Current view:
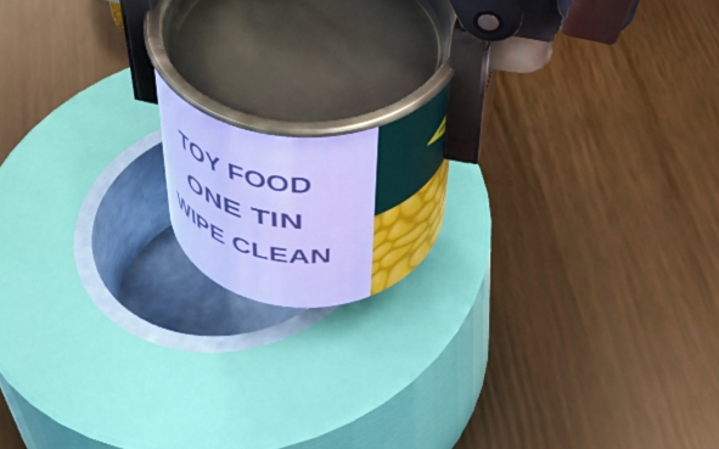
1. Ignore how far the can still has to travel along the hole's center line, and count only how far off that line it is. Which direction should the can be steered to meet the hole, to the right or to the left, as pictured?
It should be steered to the left.
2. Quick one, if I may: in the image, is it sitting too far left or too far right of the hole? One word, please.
right
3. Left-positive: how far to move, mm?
19 mm
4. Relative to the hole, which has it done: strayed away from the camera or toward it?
toward
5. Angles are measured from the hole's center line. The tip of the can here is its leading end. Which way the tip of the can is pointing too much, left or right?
It points too much to the left.
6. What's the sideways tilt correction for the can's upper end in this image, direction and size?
Left, 4.7°
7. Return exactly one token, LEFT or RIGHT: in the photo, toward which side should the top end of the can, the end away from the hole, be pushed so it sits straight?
LEFT
